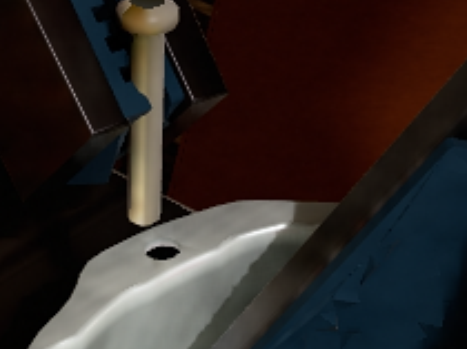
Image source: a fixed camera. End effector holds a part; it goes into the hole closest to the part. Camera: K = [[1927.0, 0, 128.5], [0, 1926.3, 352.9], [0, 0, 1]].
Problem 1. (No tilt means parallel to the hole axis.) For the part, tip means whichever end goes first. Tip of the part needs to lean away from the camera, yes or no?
Yes
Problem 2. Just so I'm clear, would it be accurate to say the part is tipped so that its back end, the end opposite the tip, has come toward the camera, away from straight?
No
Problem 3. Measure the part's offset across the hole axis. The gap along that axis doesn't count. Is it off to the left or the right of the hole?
left
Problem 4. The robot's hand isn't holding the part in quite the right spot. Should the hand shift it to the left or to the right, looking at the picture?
It should shift it to the right.
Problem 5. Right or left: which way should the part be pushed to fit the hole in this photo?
It should be pushed to the right.
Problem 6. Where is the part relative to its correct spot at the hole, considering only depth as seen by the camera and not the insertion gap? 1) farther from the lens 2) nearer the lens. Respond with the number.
1
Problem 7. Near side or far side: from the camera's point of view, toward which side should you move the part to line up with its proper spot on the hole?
Near side
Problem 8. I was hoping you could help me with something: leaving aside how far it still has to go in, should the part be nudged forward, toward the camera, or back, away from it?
forward
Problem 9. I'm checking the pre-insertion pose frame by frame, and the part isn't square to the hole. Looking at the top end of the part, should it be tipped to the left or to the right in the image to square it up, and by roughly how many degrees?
To the left, about 4°
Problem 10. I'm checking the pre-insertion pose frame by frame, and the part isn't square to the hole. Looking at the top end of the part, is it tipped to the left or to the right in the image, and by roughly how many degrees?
To the right, about 4°
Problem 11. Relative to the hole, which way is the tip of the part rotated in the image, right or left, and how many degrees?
Left, 4 degrees
